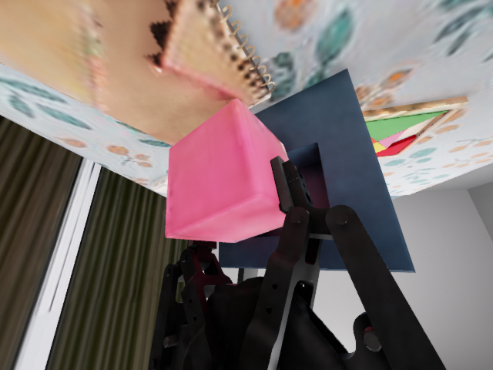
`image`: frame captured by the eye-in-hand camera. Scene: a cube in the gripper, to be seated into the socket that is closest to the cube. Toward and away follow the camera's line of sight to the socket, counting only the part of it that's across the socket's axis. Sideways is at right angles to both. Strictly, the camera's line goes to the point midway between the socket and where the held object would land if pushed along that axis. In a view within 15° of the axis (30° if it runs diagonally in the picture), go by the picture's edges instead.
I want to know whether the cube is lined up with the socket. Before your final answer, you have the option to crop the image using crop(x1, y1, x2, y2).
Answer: crop(170, 90, 380, 300)
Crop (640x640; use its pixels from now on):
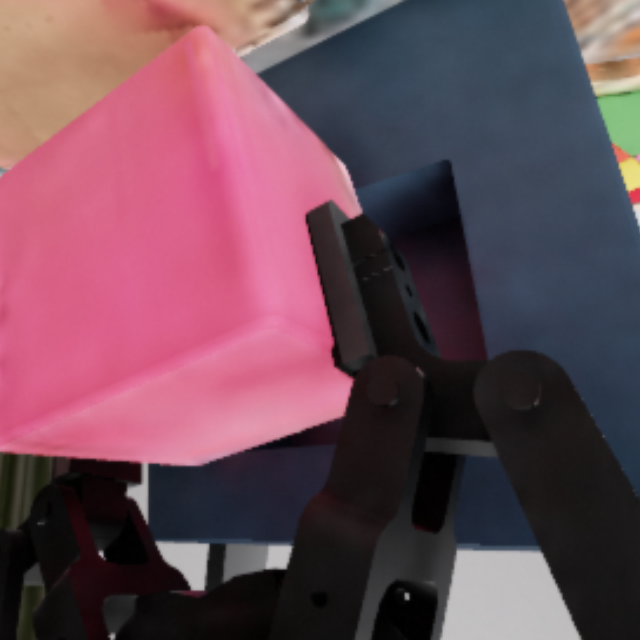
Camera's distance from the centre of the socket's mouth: 15.5 cm
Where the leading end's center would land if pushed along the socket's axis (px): [275, 317]
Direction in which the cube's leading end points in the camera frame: [0.56, 0.31, 0.77]
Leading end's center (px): [272, 315]
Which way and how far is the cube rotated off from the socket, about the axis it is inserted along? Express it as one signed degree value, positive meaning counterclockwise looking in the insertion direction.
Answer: +12°
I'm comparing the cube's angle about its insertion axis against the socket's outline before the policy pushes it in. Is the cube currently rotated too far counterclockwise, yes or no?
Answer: Yes.
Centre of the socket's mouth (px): [336, 311]
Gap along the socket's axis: 2.3 mm
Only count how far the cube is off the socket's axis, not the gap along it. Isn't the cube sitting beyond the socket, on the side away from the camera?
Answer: Yes
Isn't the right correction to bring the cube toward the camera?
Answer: Yes
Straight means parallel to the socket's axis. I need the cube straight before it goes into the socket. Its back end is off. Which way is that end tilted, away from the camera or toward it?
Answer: Away from the camera.
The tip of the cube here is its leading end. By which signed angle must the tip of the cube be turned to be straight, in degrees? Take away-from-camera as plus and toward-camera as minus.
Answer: +2°
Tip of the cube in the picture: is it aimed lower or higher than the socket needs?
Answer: lower
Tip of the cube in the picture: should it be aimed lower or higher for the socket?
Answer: higher
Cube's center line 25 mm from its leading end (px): [224, 290]
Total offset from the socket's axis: 19.8 mm
